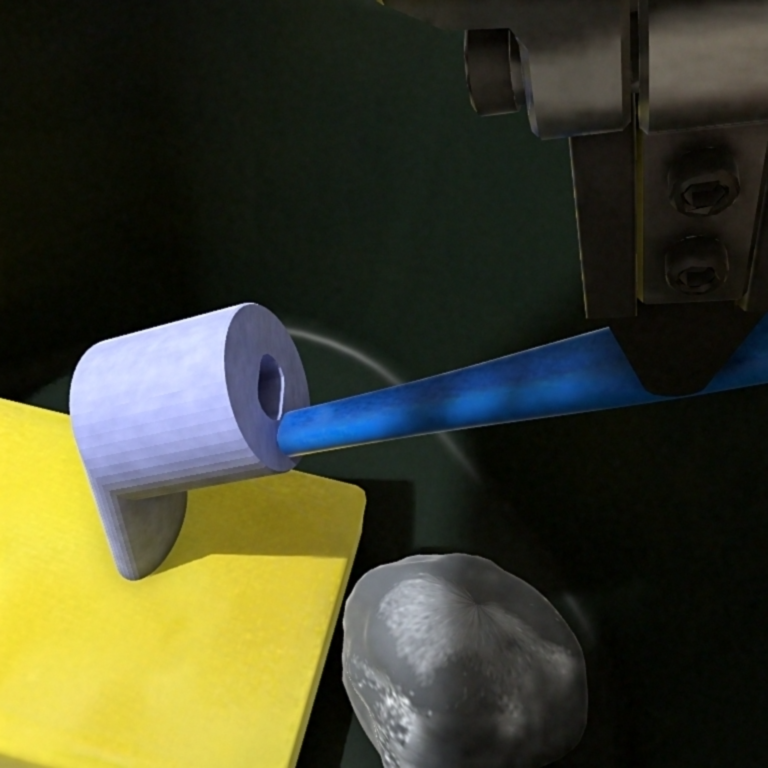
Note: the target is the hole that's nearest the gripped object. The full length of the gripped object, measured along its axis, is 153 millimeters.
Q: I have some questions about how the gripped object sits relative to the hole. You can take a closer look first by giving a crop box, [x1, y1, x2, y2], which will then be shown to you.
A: [220, 300, 500, 580]
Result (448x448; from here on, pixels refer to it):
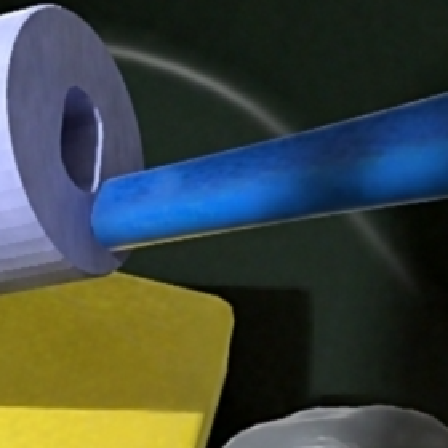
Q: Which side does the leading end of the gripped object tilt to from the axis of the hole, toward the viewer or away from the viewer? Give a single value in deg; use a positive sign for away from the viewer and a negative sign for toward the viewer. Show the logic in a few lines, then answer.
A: If it were straight, the gripped object would be seen about 63° from end-on
It's seen about 50° from end-on
Its tail end leans 63 - 50 = 13° toward the viewer, so its leading end points away from the viewer
So: 13
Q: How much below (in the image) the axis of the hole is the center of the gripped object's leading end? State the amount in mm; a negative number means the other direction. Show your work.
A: Leading end at (101, 217), hole at (82, 139)
Gap along the axis ≈ 0.6 mm
Pushed straight in, it lands at (97, 217)
Its miss has a component of 80.2 px toward the bottom of the picture
Scale that way ≈ 8.16 px/mm
Offset = 80.2 / 8.16 = 9.8 mm
So: 9.8
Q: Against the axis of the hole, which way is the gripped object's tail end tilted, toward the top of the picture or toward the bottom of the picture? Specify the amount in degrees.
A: 1° up
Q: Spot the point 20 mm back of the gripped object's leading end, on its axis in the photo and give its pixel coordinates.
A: (233, 188)
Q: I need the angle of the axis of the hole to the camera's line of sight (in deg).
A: 63
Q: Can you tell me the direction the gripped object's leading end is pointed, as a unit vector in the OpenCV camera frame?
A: [-0.82, 0.20, 0.54]
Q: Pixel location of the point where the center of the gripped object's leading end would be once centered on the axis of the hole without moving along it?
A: (85, 138)
